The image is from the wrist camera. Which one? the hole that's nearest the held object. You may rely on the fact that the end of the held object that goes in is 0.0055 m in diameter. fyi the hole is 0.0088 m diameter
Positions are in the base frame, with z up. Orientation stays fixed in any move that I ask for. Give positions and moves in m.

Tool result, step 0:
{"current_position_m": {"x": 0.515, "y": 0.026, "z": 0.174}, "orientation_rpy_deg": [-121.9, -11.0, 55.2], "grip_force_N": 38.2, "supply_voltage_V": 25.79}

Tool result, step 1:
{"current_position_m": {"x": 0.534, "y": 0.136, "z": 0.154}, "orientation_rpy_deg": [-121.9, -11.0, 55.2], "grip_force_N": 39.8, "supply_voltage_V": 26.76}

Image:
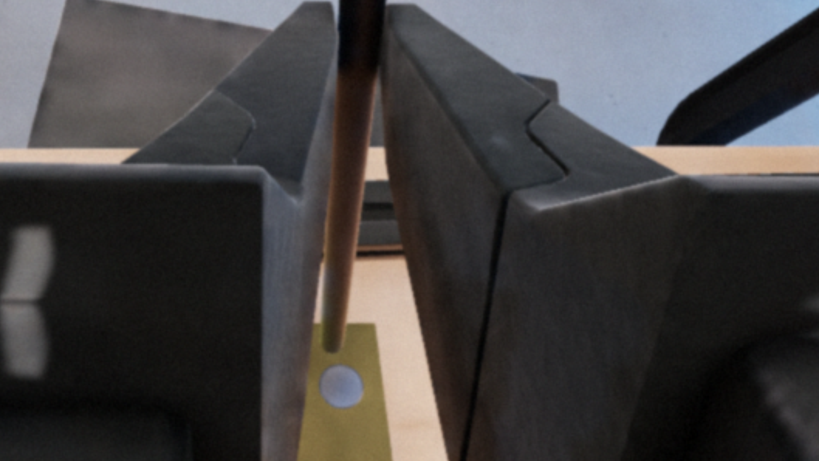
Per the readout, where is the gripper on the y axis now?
0.136 m
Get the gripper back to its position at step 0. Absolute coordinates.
{"x": 0.515, "y": 0.026, "z": 0.174}
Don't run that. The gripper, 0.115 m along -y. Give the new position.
{"x": 0.534, "y": 0.021, "z": 0.154}
